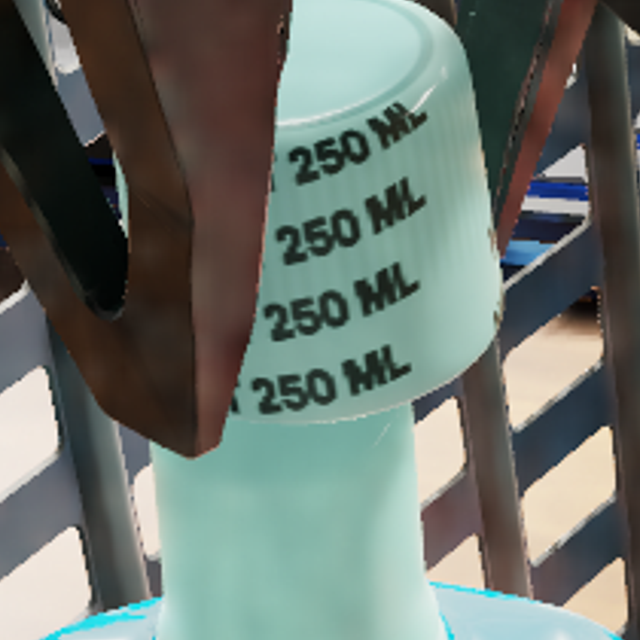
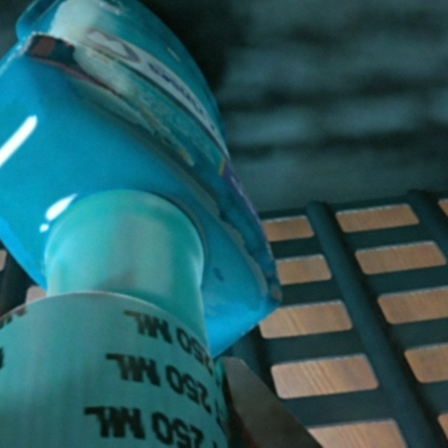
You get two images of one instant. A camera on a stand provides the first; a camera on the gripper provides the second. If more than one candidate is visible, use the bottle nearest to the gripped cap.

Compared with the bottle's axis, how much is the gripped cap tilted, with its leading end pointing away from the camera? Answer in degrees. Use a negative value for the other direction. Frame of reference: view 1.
-2.1
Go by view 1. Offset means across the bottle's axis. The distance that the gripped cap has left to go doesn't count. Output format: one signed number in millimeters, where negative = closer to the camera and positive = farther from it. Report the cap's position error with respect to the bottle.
1.8
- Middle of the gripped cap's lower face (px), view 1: [323, 333]
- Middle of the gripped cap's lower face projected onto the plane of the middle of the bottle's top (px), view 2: [91, 360]
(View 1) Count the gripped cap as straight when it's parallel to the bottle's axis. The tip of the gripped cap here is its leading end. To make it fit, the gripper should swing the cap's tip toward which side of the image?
Left
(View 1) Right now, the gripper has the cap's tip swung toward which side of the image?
Right
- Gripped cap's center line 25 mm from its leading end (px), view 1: [288, 92]
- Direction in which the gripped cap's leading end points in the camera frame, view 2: [-0.02, -0.45, 0.89]
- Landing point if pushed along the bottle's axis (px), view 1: [326, 384]
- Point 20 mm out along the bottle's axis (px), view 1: [263, 213]
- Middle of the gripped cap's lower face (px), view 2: [89, 388]
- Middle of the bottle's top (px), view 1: [278, 398]
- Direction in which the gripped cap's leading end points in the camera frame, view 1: [0.14, 0.85, 0.51]
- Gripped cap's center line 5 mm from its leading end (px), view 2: [88, 418]
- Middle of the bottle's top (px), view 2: [123, 370]
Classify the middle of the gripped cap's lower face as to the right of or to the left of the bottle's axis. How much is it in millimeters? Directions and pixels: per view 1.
Right, 4.5 mm
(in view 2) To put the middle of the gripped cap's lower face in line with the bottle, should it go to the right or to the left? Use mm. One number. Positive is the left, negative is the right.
-4.6
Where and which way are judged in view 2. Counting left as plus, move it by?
-4.6 mm
